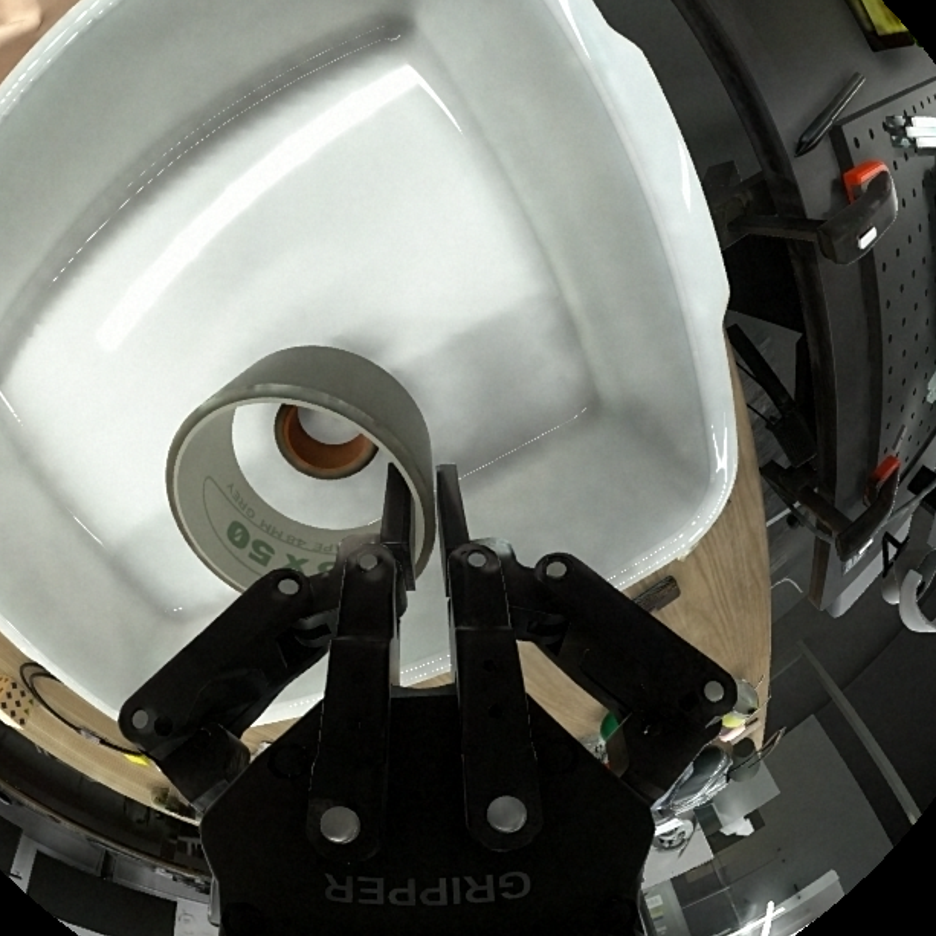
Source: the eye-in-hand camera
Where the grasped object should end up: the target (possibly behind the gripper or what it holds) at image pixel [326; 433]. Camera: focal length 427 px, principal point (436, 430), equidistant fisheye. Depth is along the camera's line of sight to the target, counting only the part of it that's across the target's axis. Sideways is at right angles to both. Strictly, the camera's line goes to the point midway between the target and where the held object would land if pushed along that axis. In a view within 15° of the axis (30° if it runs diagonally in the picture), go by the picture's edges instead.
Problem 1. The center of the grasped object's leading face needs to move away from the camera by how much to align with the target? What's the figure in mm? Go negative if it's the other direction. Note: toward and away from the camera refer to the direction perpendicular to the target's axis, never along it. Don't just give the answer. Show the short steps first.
Leading end at (322, 451), target at (326, 433)
Gap along the axis ≈ 16.1 mm
Pushed straight on, it lands at (326, 434)
Its miss has a component of 1.1 px farther from the camera
Scale that way ≈ 2.09 px/mm
Offset = 1.1 / 2.09 = 0.5 mm
So: -0.5

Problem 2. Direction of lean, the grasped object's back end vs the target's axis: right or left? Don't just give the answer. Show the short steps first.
Leading end at (322, 451)
30 mm back along its center line: (304, 491)
If it were straight, that would be at (311, 493)
The difference has a component of 6.8 px left
At about 2.95 px/mm, that's 6.8 / 2.95 = 2.3 mm
Its back end leans asin(2.3 / 30) = 4° that way, so its leading end points right
So: Left
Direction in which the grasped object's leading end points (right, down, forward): [-0.04, -0.40, 0.92]
